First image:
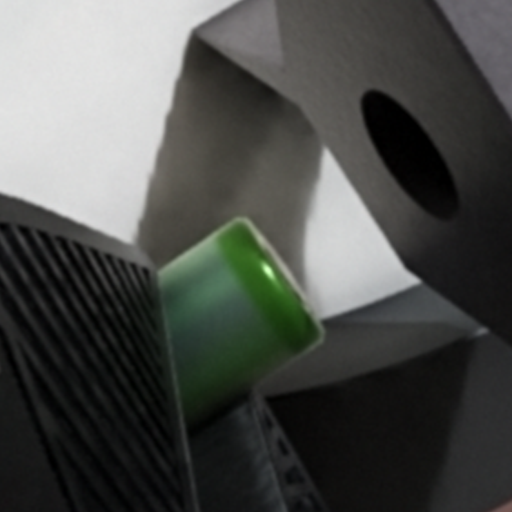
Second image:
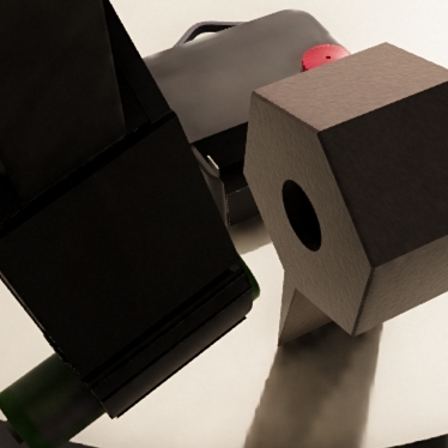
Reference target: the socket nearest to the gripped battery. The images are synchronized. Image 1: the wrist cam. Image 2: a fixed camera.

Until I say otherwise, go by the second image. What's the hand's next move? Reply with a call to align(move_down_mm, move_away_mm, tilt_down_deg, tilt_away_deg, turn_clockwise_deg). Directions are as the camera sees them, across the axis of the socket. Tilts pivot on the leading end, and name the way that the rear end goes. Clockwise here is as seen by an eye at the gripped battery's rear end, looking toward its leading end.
align(-3.8, 1.0, -13, -6, 0)
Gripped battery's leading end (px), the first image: [287, 274]
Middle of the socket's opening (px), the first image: [408, 156]
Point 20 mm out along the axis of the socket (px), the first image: [234, 275]
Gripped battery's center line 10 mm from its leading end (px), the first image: [199, 333]
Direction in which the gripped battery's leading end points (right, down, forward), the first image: [0.82, -0.57, 0.03]
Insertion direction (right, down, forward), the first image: [0.81, -0.52, 0.27]
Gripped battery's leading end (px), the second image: [240, 264]
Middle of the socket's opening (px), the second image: [301, 215]
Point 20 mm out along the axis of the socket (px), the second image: [208, 255]
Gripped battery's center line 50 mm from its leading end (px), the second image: [12, 432]
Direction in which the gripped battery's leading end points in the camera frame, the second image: [0.77, -0.59, 0.25]
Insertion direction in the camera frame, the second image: [0.85, -0.38, 0.37]
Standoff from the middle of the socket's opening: 15 mm
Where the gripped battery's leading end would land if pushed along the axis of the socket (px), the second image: [311, 233]
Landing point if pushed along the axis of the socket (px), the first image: [415, 185]
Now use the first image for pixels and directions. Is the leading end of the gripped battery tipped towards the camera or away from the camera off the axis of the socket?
Towards
